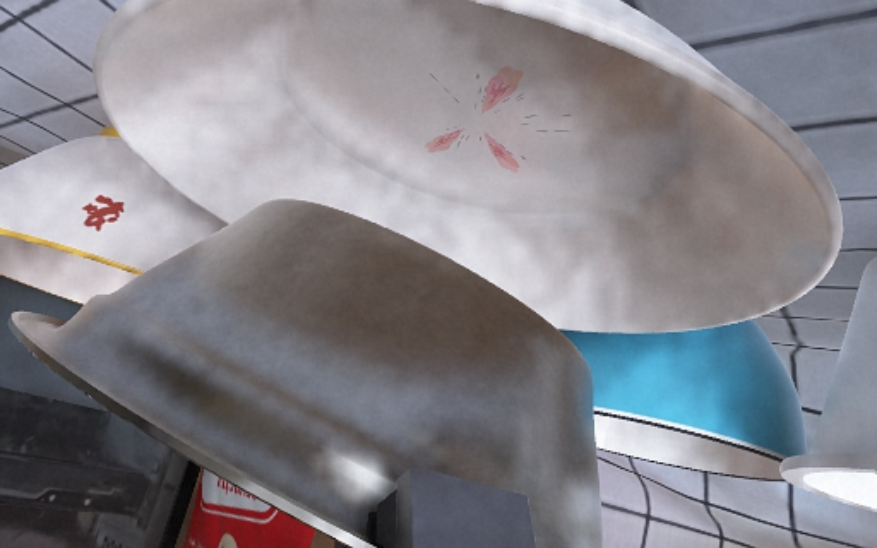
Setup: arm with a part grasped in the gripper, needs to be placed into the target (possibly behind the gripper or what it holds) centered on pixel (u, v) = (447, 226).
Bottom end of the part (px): (426, 294)
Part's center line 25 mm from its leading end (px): (384, 372)
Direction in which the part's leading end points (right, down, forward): [0.46, -0.86, 0.23]
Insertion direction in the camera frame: [0.25, -0.93, 0.29]
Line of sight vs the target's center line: 69°
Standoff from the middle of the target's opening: 18.2 mm
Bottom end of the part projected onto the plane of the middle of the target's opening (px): (441, 236)
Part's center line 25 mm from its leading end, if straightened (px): (403, 379)
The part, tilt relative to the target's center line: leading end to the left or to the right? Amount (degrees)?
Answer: Right, 13°
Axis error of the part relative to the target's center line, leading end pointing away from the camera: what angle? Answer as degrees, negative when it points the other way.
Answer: -3
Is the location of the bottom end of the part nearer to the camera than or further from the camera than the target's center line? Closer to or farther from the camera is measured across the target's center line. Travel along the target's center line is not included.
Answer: Further
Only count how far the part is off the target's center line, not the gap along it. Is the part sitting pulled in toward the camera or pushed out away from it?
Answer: Pushed out away from the camera, 9.1 mm.
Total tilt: 13°
